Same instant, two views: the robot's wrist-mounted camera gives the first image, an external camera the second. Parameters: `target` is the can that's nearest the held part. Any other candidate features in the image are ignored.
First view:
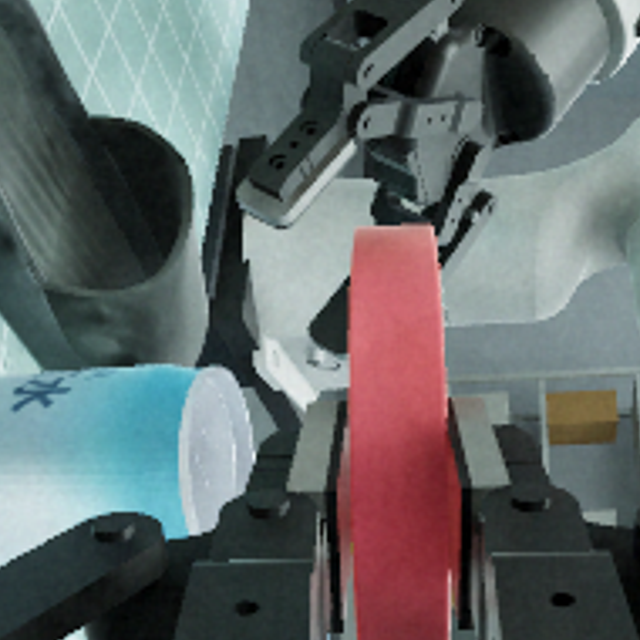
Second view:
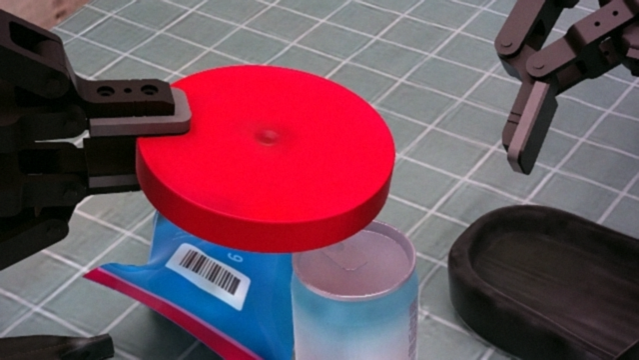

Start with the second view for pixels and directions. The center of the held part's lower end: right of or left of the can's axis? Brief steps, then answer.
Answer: Leading end at (264, 168), can at (354, 255)
Gap along the axis ≈ 40.9 mm
Pushed straight on, it lands at (270, 251)
Its miss has a component of 83.5 px left
Scale that way ≈ 2.51 px/mm
Offset = 83.5 / 2.51 = 33.3 mm
Answer: left
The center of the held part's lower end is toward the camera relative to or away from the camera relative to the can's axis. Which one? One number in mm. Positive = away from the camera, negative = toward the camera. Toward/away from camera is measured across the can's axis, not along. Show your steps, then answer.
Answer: The second view: leading end at (264, 168), can at (354, 255)
The first view: leading end at (362, 469), can at (225, 466)
Let g be the gap along the axis, d the offset away from the second view's camera, and s the offset to the right in the second view
s ≈ -33.3 mm
In the second view it looks 33.9 mm out along the axis: 0.77 g + 0.64 d + 0.03 s = 33.9
In the first view it looks 1.4 mm across the axis (down is positive): -0.98 d - 0.2 s = 1.4
Solving: g = 40.9 mm, d = 5.4 mm
Answer: 5.4
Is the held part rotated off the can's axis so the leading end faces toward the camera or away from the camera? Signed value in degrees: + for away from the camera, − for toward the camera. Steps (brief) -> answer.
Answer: If it were straight, the held part would be seen about 54° from end-on
It's seen about 52° from end-on
Its rear end leans 54 - 52 = 2° toward the camera, so its leading end points away from the camera
Answer: 2
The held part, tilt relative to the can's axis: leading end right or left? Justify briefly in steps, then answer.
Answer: Leading end at (264, 168)
10 mm back along its center line: (266, 147)
If it were straight, that would be at (262, 146)
The difference has a component of 3.9 px right
At about 2.66 px/mm, that's 3.9 / 2.66 = 1.5 mm
Its rear end leans asin(1.5 / 10) = 9° that way, so its leading end points left
Answer: left
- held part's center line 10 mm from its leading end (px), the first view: (412, 468)
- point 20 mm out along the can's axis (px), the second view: (353, 216)
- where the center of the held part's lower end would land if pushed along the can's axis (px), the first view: (173, 474)
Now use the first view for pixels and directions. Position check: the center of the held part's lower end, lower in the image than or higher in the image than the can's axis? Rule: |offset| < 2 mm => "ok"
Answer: ok
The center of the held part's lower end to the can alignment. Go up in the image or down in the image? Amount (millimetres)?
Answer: up, 1.5 mm
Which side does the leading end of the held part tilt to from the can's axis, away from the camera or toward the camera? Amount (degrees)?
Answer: toward, 9°
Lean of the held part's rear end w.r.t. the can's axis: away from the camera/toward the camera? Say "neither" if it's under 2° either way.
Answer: away
